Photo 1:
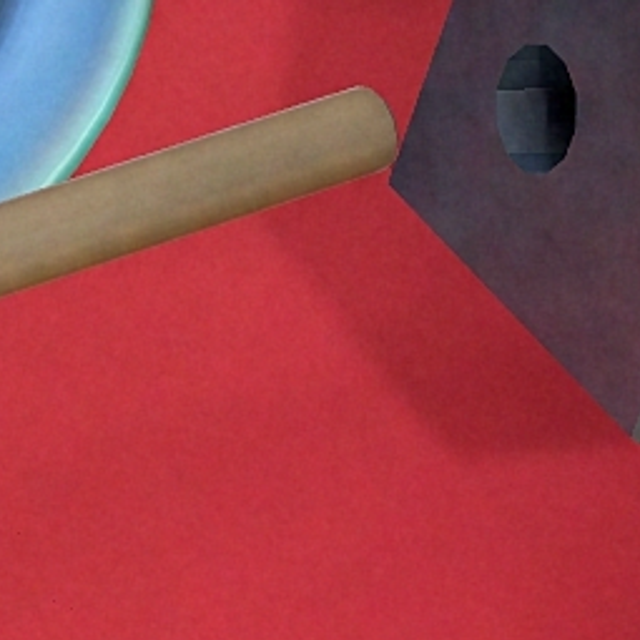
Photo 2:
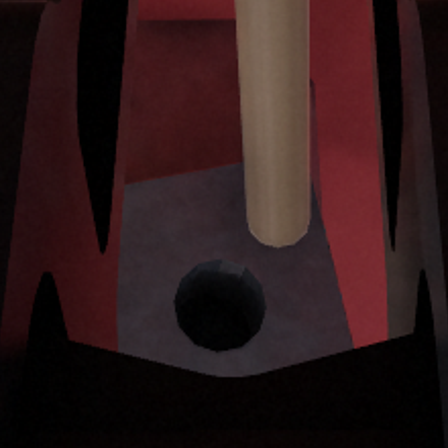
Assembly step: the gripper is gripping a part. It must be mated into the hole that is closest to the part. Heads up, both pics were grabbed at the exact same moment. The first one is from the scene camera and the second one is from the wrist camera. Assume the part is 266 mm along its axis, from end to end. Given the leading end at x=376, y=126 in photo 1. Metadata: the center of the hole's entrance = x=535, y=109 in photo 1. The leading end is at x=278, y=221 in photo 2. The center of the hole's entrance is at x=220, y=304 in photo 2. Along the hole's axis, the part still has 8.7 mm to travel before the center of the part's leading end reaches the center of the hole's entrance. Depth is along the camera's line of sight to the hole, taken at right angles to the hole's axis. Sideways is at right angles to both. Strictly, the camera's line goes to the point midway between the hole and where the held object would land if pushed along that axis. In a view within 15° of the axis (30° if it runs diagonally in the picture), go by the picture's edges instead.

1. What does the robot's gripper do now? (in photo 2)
Swing the part's rear end 11.1 deg right and 9.8 deg towards the camera, pivoting on its leading end. Shift the part 2.6 mm left and 8.5 mm towards the camera. Then push it straight in.
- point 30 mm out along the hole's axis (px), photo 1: x=214, y=117
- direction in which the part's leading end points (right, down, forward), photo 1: [0.81, -0.32, 0.50]
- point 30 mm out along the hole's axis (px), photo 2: x=246, y=231
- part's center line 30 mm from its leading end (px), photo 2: x=273, y=67
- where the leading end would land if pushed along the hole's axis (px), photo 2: x=270, y=242
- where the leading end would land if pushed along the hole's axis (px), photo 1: x=465, y=123
